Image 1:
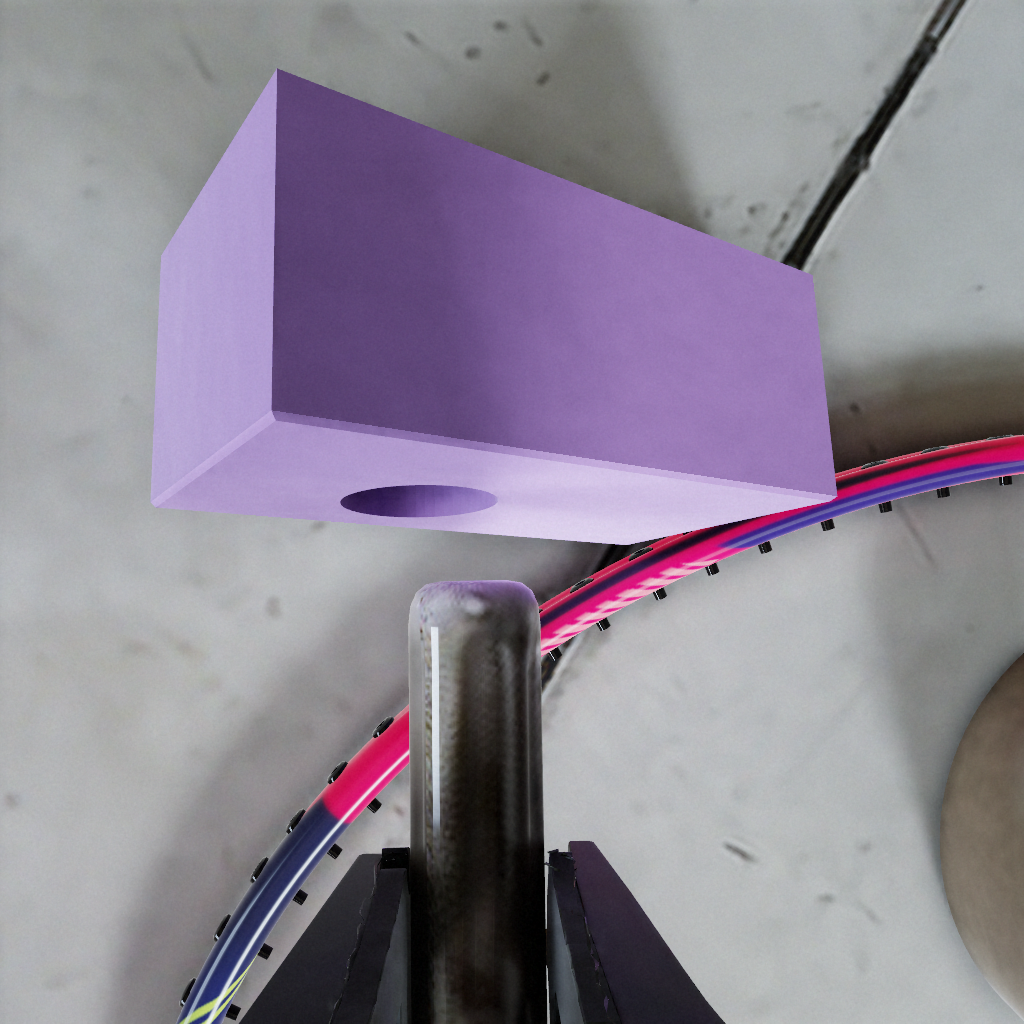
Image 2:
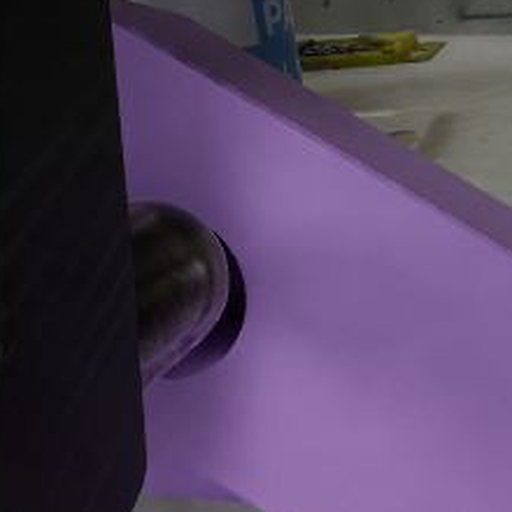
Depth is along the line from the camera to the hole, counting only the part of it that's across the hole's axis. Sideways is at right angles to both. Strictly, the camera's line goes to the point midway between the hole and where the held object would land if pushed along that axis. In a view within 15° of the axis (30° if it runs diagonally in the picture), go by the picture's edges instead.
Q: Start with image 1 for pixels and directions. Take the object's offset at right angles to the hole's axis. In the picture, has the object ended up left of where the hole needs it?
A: No
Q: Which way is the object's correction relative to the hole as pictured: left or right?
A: Left
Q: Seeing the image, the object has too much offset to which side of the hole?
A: The right
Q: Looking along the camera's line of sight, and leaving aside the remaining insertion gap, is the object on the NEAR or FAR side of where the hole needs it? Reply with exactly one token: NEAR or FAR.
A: NEAR
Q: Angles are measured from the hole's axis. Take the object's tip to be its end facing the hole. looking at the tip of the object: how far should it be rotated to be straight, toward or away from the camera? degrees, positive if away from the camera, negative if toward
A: +7°
